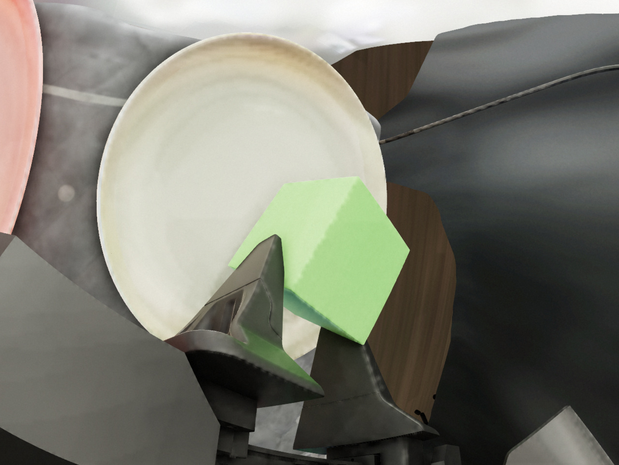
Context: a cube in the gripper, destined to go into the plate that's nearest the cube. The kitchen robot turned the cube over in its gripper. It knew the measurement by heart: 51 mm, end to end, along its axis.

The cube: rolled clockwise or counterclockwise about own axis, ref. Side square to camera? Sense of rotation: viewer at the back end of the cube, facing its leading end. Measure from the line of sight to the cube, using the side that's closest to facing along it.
Clockwise
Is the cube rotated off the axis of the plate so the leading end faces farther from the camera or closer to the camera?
Farther
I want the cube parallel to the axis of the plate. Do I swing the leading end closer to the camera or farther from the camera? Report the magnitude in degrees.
Closer, 2.7°
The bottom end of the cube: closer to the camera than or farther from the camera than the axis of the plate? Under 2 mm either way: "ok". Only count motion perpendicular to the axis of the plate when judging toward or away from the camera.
Closer
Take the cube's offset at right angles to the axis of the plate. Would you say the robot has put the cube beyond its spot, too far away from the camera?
No
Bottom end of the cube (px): (288, 251)
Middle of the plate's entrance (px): (286, 202)
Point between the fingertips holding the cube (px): (303, 272)
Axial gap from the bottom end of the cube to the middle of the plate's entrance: 0.0133 m
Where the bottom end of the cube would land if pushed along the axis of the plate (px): (273, 248)
